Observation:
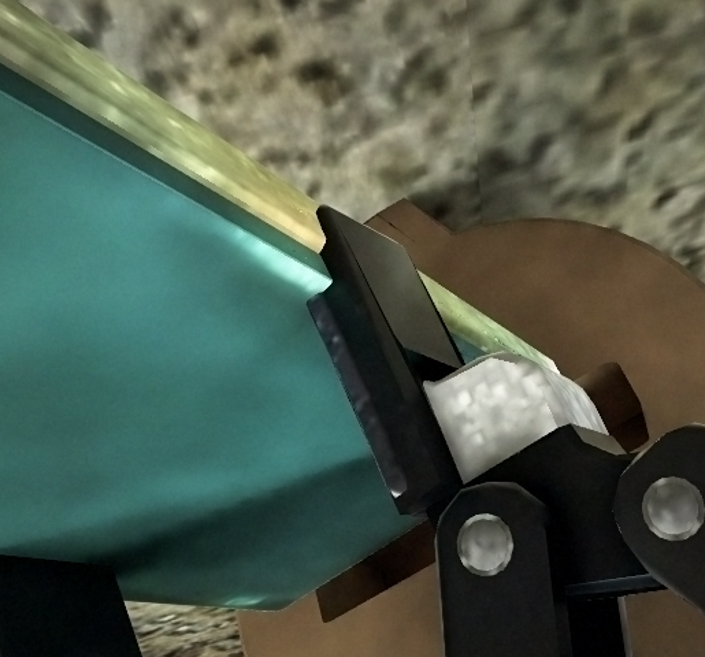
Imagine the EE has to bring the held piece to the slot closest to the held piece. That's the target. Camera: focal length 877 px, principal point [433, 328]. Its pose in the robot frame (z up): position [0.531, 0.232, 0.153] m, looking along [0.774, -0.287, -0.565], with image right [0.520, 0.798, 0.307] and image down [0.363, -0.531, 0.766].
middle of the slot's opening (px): [464, 495]
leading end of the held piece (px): [412, 493]
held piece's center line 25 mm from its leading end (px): [332, 470]
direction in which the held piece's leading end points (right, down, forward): [0.53, 0.30, 0.79]
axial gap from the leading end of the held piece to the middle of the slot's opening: 0.0135 m
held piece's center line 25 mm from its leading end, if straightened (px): [333, 461]
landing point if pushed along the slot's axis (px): [447, 507]
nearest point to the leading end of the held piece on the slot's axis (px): [429, 480]
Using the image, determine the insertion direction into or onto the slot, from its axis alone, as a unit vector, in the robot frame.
[1.00, 0.00, 0.00]
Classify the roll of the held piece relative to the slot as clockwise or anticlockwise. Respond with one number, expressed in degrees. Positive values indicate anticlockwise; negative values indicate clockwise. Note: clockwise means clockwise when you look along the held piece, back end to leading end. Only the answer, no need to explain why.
1.3
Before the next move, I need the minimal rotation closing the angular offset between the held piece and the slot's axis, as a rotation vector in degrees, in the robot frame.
[0, -3, -2]
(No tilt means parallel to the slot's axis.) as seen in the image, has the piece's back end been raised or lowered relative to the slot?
it's been lowered.
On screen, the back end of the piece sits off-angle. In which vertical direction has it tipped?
Down
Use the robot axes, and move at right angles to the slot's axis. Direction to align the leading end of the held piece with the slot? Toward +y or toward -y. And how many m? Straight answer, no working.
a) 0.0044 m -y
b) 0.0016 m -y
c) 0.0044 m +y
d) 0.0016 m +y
c
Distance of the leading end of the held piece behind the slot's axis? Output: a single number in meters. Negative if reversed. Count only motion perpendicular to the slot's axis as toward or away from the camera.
0.0026
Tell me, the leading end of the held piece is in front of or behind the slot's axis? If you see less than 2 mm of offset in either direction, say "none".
behind
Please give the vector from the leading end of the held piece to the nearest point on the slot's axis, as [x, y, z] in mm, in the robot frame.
[0.0, 4.4, -0.5]
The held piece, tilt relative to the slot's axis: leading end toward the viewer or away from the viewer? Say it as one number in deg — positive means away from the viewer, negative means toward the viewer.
1.1
